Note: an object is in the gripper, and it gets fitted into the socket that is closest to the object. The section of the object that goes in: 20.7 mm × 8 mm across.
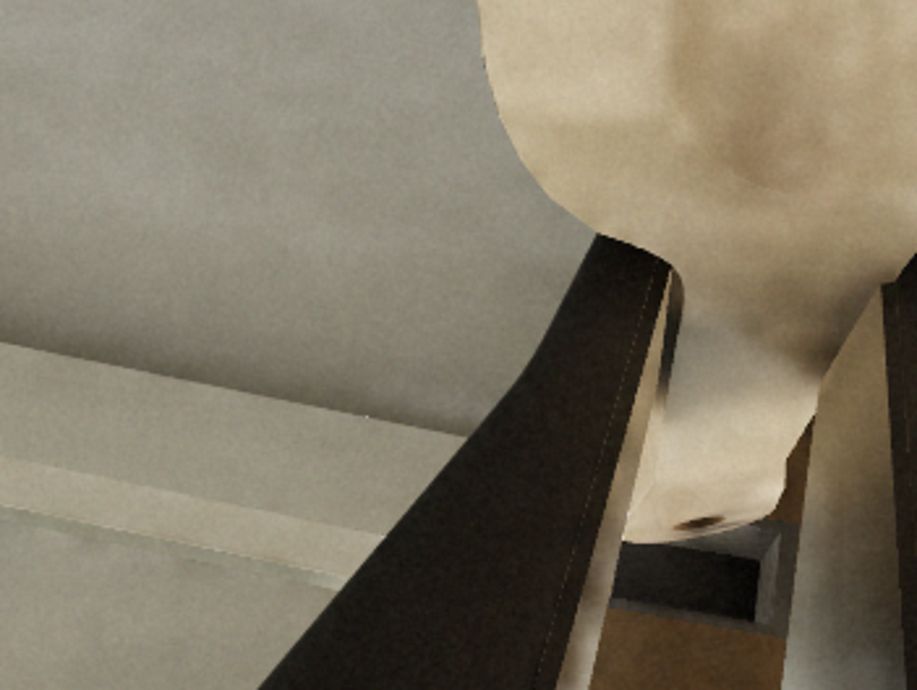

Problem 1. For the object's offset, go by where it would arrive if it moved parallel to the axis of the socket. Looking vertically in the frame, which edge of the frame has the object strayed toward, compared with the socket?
The top edge
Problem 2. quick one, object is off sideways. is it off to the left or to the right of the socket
to the left
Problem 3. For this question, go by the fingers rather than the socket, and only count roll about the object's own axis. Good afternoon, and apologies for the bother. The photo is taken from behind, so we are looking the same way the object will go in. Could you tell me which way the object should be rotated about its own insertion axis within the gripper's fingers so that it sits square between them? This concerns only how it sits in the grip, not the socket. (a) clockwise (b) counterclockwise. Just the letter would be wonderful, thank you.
a
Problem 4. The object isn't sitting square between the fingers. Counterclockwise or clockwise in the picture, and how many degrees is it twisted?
Counterclockwise, 20°
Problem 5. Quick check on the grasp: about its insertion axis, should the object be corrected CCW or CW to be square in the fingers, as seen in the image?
CW
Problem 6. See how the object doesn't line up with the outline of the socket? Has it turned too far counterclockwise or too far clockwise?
counterclockwise
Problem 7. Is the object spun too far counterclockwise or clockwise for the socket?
Counterclockwise
